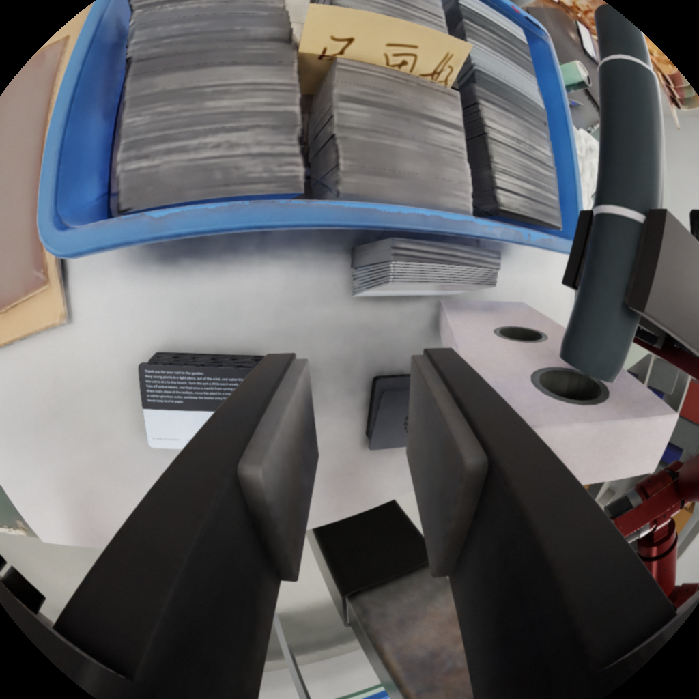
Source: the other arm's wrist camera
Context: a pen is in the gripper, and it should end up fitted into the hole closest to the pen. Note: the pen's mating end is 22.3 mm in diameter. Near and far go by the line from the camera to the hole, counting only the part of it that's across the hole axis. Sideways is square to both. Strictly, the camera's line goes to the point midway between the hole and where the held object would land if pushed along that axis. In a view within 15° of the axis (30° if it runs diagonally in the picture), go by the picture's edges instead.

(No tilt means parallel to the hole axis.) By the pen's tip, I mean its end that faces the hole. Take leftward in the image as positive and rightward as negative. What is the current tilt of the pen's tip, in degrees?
11°

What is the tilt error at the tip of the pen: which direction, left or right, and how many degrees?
Left, 11°

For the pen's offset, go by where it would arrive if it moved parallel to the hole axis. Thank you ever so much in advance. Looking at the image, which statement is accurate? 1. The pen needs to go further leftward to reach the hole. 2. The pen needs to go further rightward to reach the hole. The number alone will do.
1

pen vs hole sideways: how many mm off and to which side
4.5 mm, right

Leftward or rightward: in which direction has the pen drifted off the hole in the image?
Rightward

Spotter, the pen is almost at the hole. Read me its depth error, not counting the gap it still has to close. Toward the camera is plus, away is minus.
+2.5 mm

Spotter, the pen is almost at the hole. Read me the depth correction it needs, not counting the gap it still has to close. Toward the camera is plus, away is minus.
-2.5 mm
